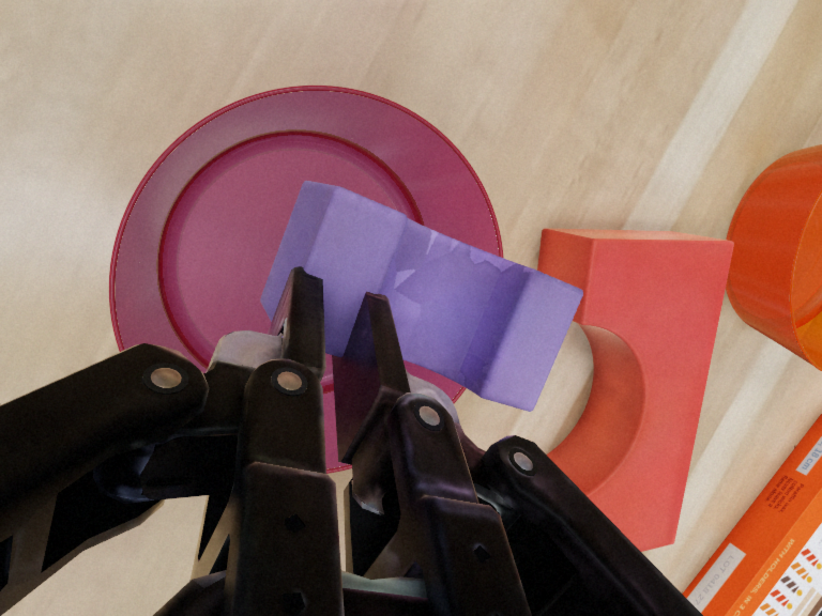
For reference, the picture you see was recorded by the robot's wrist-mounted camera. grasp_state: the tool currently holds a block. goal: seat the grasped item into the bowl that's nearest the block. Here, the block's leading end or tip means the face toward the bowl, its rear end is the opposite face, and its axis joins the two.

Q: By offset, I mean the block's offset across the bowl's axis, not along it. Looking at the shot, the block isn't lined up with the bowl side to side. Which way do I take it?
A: Left
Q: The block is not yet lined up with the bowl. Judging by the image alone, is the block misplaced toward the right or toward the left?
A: Toward the right
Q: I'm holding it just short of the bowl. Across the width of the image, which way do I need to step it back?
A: To the left.
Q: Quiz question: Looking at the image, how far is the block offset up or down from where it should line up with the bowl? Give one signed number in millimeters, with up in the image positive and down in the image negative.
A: +2.7 mm
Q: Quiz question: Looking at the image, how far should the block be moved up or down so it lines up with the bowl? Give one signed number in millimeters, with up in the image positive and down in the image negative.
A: -2.7 mm
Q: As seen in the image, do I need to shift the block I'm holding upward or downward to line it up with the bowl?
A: downward
